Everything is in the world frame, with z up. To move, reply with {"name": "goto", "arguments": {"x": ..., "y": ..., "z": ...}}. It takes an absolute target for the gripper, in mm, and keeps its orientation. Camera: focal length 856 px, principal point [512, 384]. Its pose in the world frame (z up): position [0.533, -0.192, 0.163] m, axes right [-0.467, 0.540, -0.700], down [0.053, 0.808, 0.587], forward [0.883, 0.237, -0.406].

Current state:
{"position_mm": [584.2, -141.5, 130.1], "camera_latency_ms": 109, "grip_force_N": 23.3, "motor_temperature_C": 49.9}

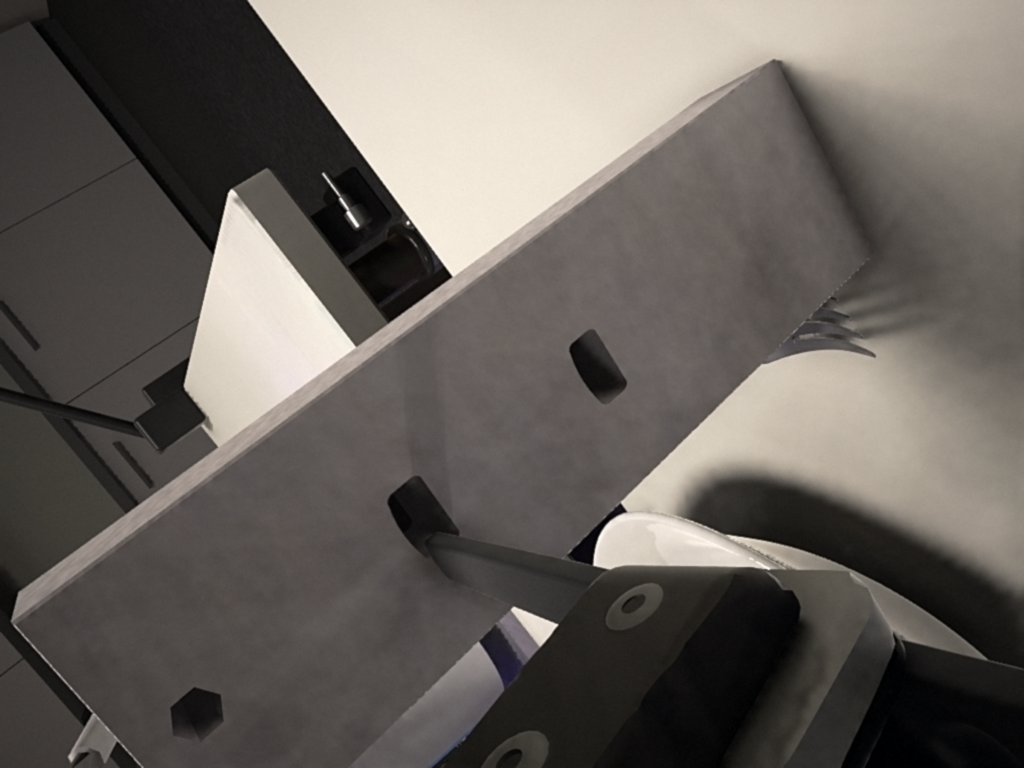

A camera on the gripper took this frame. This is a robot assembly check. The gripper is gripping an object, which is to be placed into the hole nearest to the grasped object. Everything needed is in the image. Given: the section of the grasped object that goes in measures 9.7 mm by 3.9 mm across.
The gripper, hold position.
{"name": "goto", "arguments": {"x": 584.2, "y": -141.5, "z": 130.1}}
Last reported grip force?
23.3 N
